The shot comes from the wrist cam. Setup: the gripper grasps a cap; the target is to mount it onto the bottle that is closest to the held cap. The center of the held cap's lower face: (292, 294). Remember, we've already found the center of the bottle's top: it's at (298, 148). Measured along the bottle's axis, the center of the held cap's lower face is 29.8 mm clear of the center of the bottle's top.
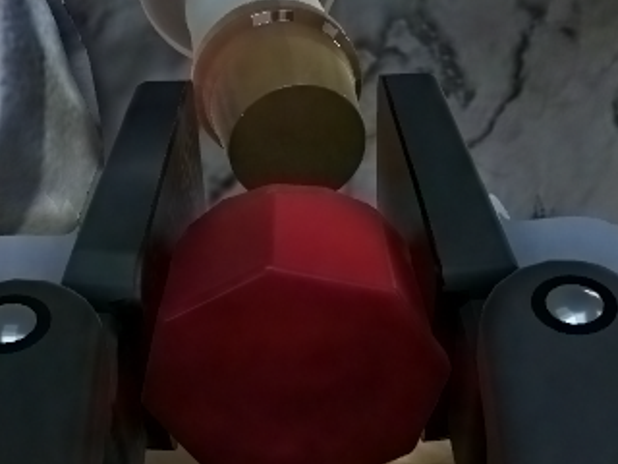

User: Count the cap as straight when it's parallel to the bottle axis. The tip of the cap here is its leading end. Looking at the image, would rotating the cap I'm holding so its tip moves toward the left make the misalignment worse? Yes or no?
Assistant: No

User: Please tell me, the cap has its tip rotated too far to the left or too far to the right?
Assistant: Too far to the right.

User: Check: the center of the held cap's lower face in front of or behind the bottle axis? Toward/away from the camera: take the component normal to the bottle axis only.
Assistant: in front

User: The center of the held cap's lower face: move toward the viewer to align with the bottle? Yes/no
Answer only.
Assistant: no

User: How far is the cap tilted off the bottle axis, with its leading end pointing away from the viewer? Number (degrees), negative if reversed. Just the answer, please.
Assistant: 9

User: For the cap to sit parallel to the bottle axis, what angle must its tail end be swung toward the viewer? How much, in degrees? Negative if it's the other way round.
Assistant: -9

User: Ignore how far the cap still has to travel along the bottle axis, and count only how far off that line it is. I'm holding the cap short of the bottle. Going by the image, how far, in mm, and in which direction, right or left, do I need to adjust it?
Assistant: 5.2 mm, right

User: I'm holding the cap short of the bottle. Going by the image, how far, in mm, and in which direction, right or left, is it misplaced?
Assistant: 5.2 mm, left
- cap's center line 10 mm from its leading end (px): (293, 360)
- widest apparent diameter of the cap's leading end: 251 px
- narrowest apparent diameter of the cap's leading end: 203 px
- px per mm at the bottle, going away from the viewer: 6.6
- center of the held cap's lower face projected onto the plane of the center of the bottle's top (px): (254, 143)
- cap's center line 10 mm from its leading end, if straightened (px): (312, 369)
